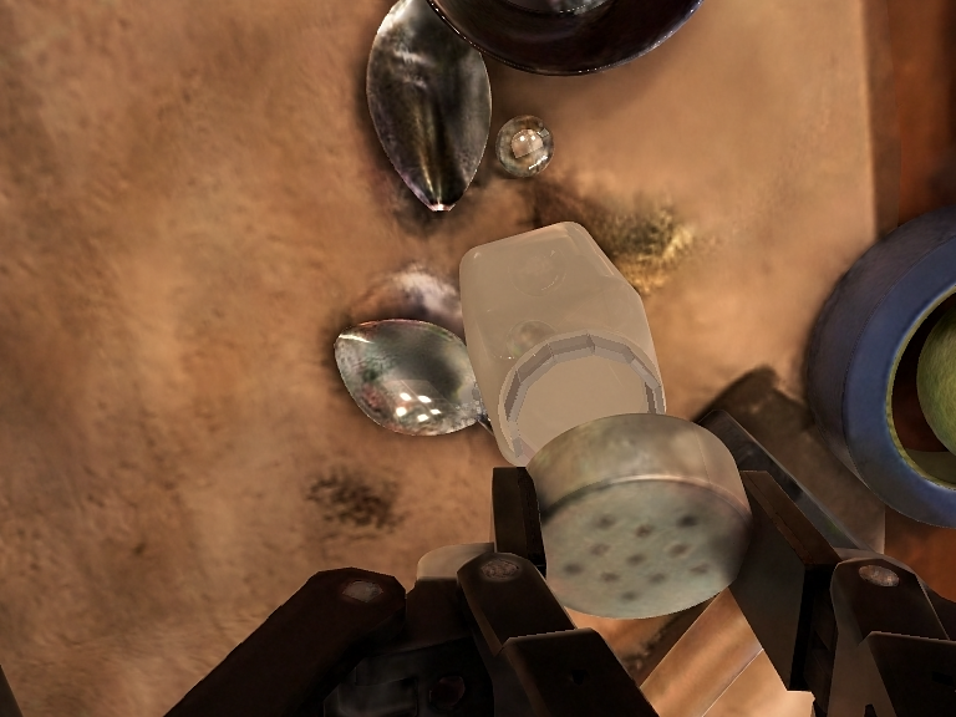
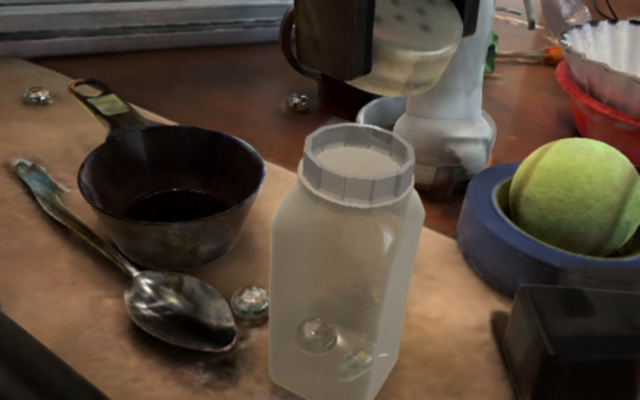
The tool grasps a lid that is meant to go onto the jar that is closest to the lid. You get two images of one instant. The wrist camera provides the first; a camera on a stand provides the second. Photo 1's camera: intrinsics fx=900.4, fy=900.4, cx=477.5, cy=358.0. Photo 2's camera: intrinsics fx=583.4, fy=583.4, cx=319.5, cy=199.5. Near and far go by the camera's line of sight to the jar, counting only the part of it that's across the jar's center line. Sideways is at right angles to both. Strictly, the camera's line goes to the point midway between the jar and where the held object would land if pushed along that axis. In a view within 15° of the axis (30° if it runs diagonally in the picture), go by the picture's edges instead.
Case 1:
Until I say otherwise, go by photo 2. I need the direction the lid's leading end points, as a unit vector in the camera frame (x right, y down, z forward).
[-0.26, 0.61, 0.74]
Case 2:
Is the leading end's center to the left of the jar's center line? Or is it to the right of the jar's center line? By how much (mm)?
Right, 0.6 mm
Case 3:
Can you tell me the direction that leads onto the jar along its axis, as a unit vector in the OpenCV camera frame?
[-0.07, 0.82, 0.57]
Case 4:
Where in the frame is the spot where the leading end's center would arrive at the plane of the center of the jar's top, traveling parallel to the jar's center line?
[361, 146]
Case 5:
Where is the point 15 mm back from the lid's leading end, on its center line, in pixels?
[393, 4]
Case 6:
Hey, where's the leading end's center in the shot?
[374, 49]
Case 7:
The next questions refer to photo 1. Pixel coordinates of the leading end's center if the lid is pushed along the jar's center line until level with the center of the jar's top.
[595, 419]
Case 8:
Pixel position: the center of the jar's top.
[587, 422]
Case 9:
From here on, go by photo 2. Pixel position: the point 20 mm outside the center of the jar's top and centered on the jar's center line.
[367, 89]
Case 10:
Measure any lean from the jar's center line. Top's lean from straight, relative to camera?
14° toward the camera.
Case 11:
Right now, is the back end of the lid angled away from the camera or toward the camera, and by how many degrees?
Toward the camera, 14 degrees
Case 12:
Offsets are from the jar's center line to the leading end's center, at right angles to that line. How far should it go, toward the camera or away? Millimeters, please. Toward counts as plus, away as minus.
+1.7 mm
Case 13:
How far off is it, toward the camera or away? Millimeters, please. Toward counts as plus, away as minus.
-1.7 mm
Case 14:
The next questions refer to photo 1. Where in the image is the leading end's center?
[625, 488]
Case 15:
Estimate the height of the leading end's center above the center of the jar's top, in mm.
31.6 mm
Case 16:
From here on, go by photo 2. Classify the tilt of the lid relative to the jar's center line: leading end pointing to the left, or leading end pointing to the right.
Left
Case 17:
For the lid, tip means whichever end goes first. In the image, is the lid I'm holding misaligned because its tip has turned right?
No
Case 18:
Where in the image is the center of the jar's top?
[359, 148]
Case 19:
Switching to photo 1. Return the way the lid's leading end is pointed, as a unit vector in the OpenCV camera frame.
[-0.01, -0.63, 0.78]
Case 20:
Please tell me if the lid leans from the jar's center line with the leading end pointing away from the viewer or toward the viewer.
Toward
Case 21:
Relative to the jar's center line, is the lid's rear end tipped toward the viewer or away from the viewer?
Away
